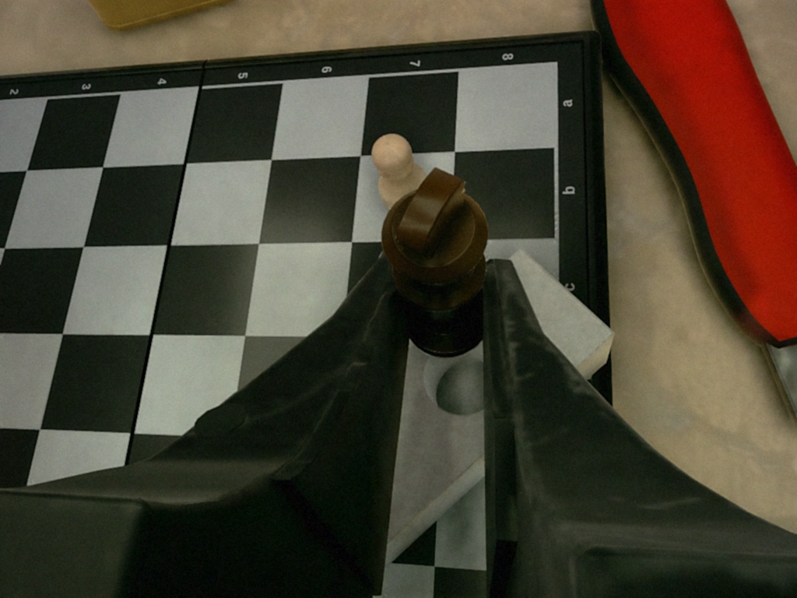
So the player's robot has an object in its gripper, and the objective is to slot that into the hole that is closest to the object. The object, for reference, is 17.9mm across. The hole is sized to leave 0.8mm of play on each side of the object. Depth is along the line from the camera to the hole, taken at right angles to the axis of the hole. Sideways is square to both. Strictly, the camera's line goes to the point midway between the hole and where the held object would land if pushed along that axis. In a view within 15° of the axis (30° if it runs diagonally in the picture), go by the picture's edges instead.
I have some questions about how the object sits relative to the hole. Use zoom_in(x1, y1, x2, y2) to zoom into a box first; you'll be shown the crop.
zoom_in(260, 90, 600, 430)
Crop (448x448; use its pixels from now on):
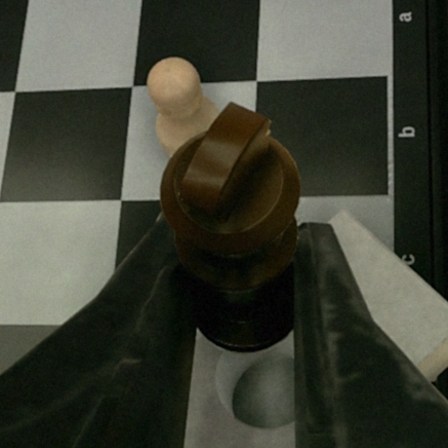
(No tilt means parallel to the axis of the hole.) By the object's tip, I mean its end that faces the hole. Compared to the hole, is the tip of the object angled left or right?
Left.
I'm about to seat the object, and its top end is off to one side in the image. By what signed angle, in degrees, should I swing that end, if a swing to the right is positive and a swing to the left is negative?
-5°
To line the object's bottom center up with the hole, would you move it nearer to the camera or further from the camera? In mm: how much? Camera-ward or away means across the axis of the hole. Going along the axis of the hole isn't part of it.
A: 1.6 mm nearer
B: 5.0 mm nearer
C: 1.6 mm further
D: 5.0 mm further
B
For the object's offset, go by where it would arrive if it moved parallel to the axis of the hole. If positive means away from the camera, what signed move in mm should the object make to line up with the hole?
-5.0 mm
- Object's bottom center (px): [246, 305]
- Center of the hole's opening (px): [267, 376]
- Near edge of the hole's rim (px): [287, 424]
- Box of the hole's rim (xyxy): [215, 326, 319, 428]
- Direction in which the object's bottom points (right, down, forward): [0.11, 0.35, 0.93]
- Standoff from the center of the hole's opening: 26.9 mm
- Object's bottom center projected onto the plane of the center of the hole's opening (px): [264, 350]
